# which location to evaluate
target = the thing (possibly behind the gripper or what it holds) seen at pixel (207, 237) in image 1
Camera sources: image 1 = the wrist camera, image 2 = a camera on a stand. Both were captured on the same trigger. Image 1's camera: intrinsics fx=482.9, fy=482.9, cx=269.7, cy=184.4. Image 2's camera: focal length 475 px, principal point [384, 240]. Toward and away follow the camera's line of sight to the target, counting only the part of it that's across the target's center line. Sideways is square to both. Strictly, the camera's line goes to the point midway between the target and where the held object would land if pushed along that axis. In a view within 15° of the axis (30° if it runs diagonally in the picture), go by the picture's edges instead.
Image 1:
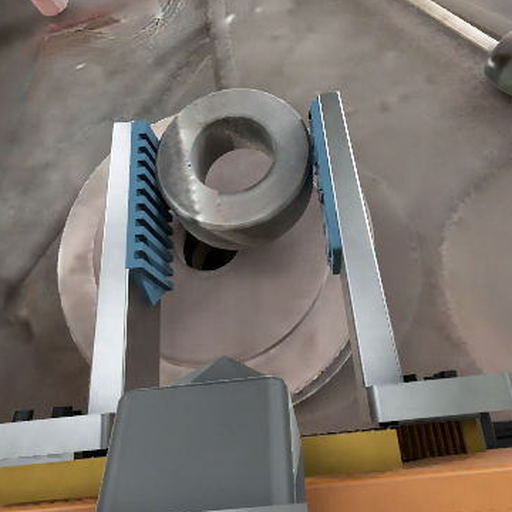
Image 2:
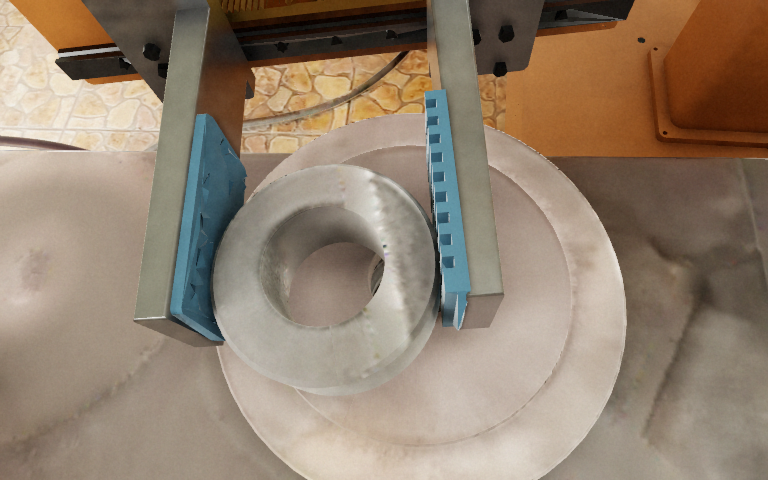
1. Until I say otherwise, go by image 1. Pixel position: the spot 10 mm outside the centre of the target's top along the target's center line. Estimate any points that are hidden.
[200, 227]

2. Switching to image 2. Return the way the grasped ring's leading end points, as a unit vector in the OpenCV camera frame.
[0.10, 0.39, 0.92]

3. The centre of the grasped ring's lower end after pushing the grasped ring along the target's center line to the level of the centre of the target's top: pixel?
[353, 313]

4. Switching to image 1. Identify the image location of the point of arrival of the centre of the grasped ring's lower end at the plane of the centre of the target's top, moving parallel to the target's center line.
[252, 206]

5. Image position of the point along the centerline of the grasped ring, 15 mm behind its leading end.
[233, 158]

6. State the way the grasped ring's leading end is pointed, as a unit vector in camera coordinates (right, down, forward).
[0.11, 0.43, 0.90]

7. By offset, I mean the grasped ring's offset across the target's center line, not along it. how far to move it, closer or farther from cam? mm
closer, 2 mm

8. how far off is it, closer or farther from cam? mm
farther, 2 mm

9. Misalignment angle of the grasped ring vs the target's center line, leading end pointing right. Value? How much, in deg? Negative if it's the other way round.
-1

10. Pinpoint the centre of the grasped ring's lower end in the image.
[242, 182]

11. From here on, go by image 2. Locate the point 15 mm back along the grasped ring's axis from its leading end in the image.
[326, 268]

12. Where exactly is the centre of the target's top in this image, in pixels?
[412, 275]

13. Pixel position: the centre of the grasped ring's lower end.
[341, 291]
